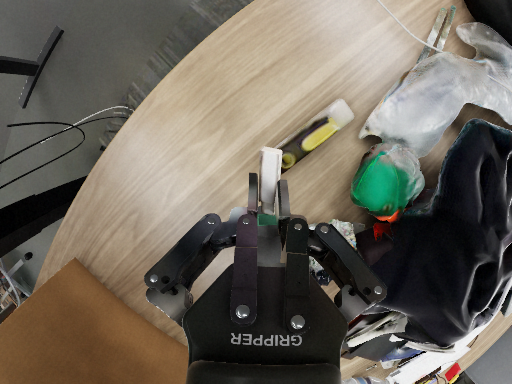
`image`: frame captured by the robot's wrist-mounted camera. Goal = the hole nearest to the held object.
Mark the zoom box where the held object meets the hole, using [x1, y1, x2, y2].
[210, 150, 310, 250]
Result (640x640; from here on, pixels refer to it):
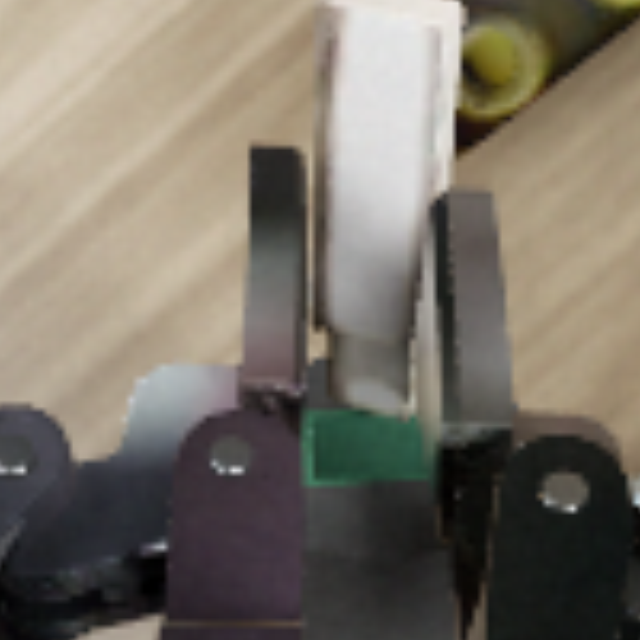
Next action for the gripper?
Swing the held object's tail end 2.2 deg left, pivoting on its leading end. Twist it 24.0 deg counterclockwise, as seen from its tail end. Then guide it straight in.
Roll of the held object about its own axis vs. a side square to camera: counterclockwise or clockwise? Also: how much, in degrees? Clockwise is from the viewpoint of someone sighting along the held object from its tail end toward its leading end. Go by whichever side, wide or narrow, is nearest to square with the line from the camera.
clockwise, 19.1 deg
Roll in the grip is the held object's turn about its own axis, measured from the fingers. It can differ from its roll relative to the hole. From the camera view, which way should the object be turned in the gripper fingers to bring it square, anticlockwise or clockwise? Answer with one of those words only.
anticlockwise
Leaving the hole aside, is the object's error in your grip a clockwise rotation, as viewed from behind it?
Yes
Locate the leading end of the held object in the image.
(372, 400)
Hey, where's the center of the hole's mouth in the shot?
(383, 445)
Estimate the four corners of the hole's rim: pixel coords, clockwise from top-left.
(311, 417), (450, 413), (458, 474), (313, 478)
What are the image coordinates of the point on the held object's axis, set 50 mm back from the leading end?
(390, 64)
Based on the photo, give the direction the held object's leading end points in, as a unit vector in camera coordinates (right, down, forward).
[-0.01, 0.78, 0.63]
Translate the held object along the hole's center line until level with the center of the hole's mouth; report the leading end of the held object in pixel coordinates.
(372, 444)
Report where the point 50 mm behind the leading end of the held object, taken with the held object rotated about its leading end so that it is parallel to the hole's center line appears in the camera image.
(372, 61)
